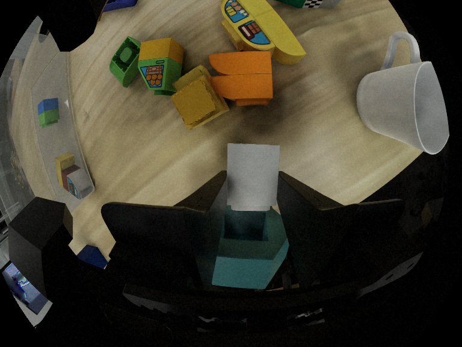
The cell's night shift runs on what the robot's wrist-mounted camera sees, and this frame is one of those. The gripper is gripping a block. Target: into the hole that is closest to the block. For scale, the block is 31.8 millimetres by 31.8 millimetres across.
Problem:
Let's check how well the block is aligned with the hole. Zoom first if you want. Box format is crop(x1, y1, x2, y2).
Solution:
crop(160, 100, 330, 270)
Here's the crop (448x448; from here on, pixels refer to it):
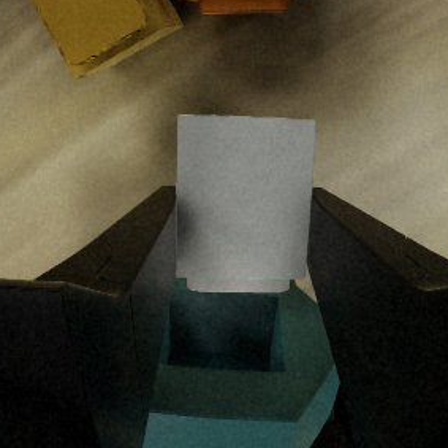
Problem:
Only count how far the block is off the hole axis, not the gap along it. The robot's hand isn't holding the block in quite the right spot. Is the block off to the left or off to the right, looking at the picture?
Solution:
It's off to the right.
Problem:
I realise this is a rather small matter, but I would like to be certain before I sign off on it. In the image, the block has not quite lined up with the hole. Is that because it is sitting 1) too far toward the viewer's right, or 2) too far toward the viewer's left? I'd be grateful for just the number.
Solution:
1
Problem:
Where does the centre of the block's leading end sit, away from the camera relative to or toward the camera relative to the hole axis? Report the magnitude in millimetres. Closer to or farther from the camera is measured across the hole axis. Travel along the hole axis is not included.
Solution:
away, 3.8 mm
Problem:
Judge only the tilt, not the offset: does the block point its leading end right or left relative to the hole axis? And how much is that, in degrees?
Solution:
right, 1 degree
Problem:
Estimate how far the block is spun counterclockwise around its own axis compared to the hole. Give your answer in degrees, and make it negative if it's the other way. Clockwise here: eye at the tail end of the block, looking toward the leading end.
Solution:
5
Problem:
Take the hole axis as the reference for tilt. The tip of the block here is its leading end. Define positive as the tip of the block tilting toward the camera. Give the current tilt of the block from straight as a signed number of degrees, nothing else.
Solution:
11
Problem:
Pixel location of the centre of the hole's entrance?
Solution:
(220, 327)
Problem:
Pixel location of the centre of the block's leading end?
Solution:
(235, 274)
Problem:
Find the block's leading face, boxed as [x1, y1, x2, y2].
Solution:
[186, 258, 291, 293]
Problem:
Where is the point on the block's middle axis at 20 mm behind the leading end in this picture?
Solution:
(238, 203)
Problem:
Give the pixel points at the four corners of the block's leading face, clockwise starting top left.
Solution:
(189, 258), (275, 260), (291, 293), (186, 291)
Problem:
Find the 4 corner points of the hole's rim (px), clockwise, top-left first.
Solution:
(169, 290), (278, 296), (284, 372), (149, 363)
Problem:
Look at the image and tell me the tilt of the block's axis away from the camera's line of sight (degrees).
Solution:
70 degrees
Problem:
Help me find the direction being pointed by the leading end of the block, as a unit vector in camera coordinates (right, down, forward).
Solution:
[-0.02, 0.98, 0.18]
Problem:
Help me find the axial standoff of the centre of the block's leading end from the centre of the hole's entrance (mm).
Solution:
15.9 mm
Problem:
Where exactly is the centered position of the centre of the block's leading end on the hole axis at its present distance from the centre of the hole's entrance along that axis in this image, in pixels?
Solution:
(223, 281)
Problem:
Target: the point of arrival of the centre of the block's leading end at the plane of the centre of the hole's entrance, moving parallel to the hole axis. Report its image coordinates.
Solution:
(232, 320)
